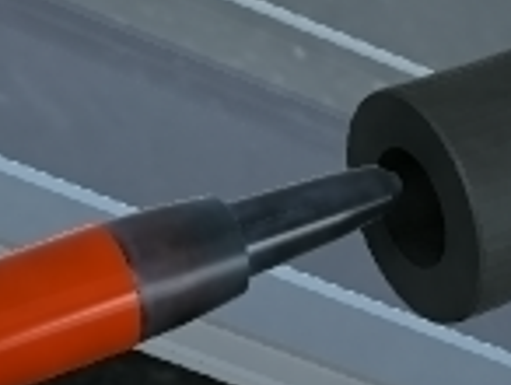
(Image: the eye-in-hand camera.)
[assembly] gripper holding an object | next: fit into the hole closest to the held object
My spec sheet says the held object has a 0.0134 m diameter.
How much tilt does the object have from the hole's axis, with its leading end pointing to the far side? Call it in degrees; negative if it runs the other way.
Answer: 0.9
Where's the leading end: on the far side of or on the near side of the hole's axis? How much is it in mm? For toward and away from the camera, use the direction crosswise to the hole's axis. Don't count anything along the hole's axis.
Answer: Near side, 3.5 mm
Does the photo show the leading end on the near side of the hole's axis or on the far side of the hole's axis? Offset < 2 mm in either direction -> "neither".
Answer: Near side
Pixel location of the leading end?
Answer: (398, 182)
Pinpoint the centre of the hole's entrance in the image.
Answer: (409, 208)
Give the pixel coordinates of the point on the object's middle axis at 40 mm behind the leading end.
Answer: (79, 297)
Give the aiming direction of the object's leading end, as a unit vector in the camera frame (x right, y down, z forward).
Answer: [0.85, -0.22, 0.48]
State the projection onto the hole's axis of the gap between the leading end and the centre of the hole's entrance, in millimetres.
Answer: 2.2 mm
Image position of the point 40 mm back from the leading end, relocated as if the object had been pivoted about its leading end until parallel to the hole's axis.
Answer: (76, 292)
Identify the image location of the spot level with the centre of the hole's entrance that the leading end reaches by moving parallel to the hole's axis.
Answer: (414, 177)
